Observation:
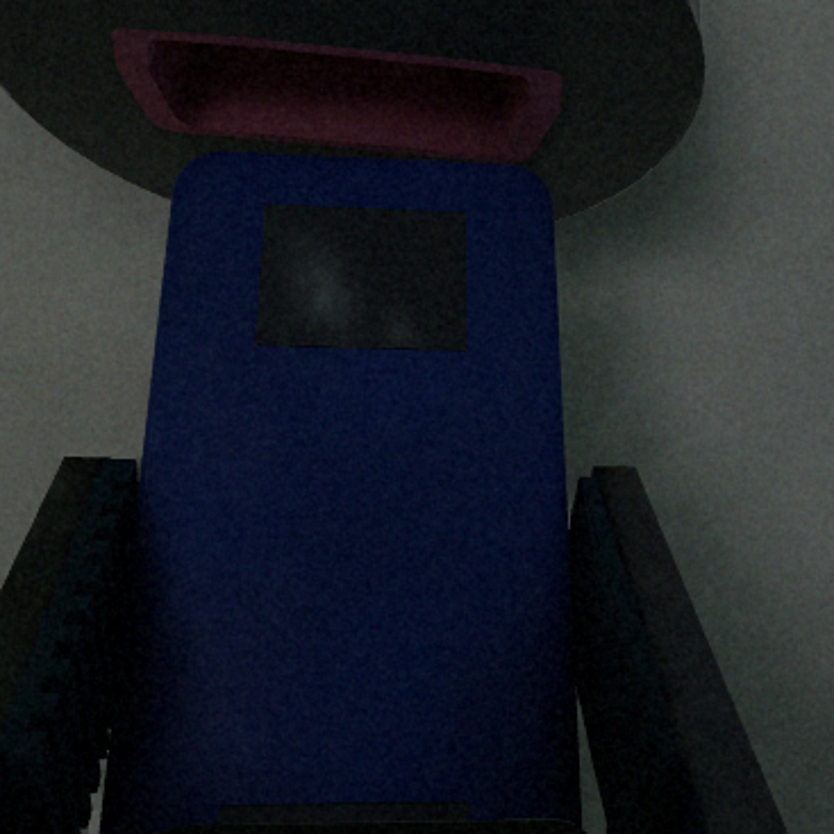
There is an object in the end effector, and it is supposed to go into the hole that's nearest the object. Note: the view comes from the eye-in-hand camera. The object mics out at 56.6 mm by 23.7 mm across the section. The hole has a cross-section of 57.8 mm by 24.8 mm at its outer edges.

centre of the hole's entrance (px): (340, 101)
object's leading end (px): (366, 180)
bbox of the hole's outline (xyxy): [147, 41, 528, 153]
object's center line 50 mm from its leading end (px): (355, 511)
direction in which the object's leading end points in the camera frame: [0.00, -0.93, 0.37]
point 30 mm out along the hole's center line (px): (318, 280)
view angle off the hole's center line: 58.4 deg

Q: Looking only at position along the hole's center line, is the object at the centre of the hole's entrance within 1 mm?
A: no
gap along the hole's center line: 11 mm
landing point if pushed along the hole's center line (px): (372, 120)

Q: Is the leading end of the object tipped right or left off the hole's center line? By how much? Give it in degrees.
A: left, 3.9 deg

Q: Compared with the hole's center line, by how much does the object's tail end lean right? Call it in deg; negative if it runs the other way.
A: 3.9

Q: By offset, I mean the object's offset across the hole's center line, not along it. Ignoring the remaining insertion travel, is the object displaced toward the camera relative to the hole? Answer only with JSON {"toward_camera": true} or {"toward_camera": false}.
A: {"toward_camera": false}

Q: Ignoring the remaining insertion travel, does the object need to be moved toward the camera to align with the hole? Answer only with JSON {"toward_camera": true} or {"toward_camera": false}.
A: {"toward_camera": true}

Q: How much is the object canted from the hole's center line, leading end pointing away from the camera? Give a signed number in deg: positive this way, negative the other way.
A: -1.4

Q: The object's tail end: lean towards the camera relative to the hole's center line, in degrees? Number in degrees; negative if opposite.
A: -1.4

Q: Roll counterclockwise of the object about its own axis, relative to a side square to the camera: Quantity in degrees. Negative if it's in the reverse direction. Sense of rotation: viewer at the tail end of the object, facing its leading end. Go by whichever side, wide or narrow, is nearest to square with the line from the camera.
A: -0.7

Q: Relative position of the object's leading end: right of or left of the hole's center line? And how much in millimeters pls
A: right, 5 mm

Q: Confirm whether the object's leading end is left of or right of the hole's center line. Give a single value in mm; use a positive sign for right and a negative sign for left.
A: 5
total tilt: 4.1 deg
